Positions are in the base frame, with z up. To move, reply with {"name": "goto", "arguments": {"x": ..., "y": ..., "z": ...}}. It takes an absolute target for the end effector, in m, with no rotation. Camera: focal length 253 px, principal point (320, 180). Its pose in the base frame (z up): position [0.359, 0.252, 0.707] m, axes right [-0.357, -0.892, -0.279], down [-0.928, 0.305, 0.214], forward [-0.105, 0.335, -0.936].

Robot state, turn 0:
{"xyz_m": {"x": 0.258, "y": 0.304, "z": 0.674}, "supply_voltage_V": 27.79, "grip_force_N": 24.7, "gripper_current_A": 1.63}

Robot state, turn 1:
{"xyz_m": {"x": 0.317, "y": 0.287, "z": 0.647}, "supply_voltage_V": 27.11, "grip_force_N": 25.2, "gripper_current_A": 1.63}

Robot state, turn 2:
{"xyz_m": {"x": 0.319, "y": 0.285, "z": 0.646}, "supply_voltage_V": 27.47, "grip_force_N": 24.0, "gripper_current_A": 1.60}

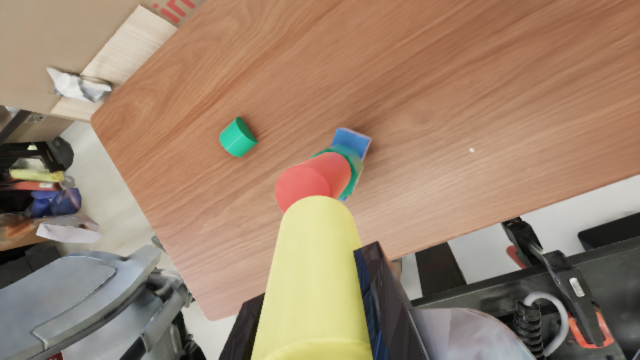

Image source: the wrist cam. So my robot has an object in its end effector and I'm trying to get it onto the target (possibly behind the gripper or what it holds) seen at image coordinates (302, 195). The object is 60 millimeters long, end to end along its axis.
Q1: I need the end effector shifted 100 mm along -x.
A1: {"name": "goto", "arguments": {"x": 0.219, "y": 0.285, "z": 0.646}}
